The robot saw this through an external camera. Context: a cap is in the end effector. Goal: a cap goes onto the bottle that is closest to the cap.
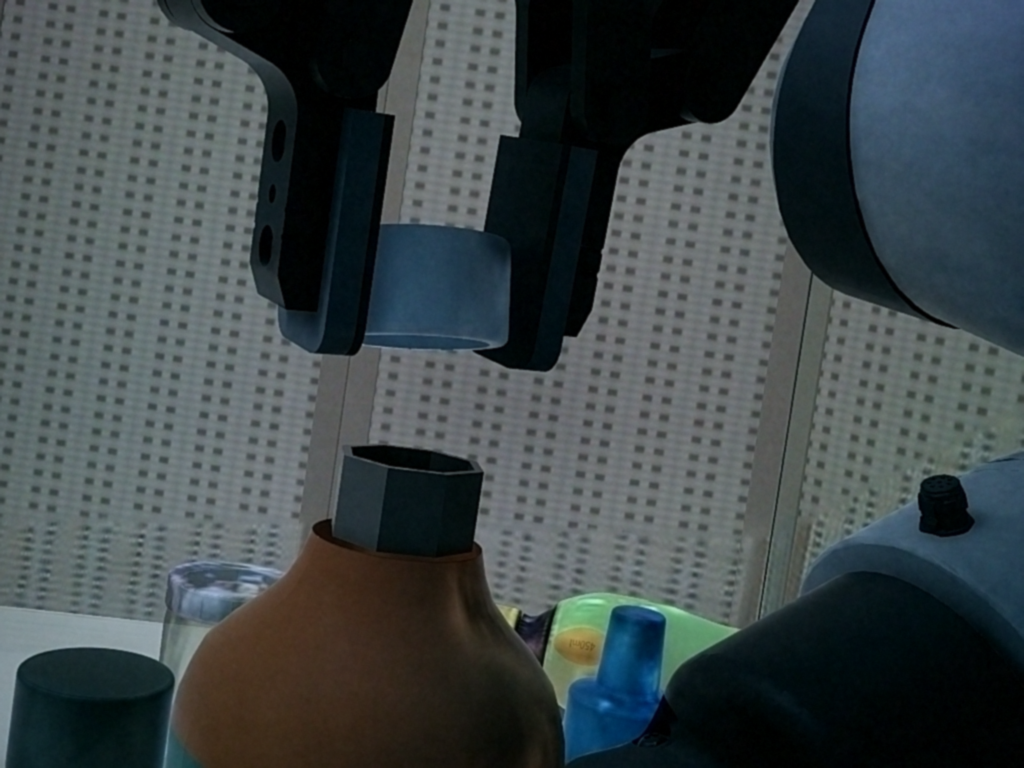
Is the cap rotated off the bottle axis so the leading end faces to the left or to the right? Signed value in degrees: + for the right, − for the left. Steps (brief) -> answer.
Leading end at (417, 342)
10 mm back along its center line: (420, 281)
If it were straight, that would be at (426, 281)
The difference has a component of 6.3 px to the left
At about 6.14 px/mm, that's 6.3 / 6.14 = 1.0 mm
Its back end leans asin(1.0 / 10) = 6° that way, so its leading end points to the right
=> 6

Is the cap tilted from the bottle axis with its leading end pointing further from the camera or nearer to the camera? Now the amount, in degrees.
11 degrees nearer

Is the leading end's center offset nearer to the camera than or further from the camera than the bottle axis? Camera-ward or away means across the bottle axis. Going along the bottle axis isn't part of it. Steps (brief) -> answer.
Leading end at (417, 342), bottle at (412, 457)
Gap along the axis ≈ 18.6 mm
Pushed straight on, it lands at (401, 453)
Its miss has a component of 3.1 px further from the camera
Scale that way ≈ 1.04 px/mm
Offset = 3.1 / 1.04 = 3.0 mm
=> further

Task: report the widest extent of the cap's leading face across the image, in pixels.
181

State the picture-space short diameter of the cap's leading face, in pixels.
17

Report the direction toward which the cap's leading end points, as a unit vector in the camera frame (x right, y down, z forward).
[-0.03, 1.00, -0.07]

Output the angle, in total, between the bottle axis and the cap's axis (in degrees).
12
